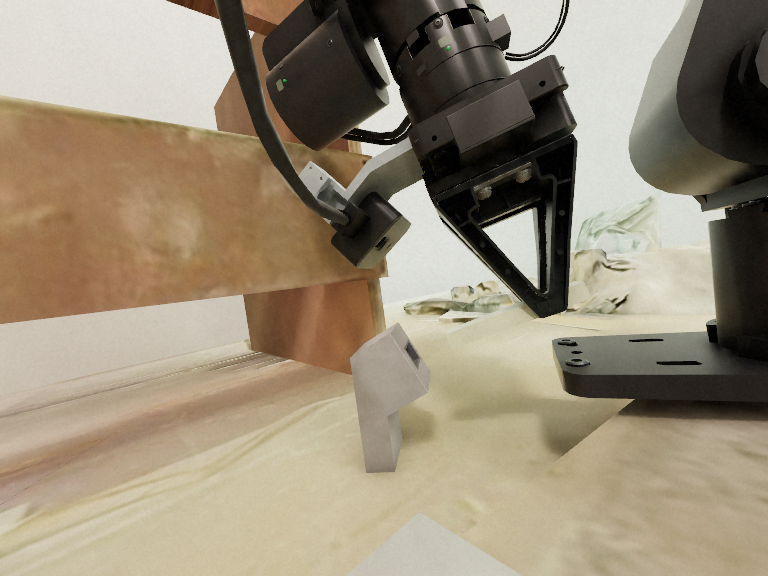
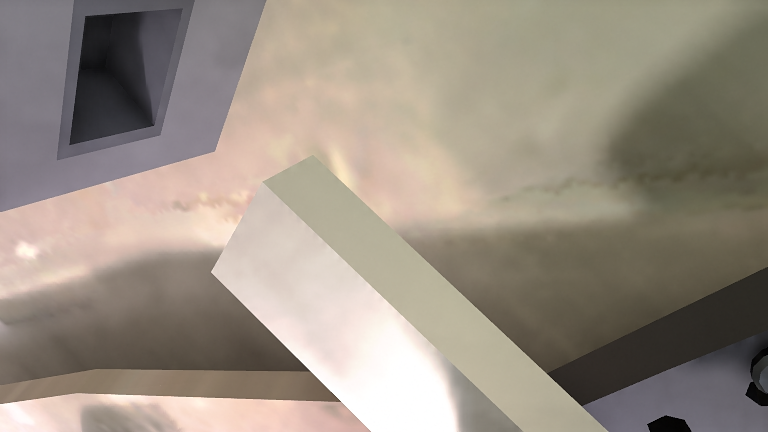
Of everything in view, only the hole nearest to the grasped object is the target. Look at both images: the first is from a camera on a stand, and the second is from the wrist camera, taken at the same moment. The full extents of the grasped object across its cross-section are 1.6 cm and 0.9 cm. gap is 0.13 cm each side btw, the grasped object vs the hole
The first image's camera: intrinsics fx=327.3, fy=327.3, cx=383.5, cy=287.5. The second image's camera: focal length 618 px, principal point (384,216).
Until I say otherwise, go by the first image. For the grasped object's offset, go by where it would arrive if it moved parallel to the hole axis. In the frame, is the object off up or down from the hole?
down

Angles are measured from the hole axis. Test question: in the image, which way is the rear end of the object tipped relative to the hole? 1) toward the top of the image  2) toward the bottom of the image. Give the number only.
2

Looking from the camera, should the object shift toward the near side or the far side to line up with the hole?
Far side

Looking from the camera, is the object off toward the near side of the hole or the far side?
Near side
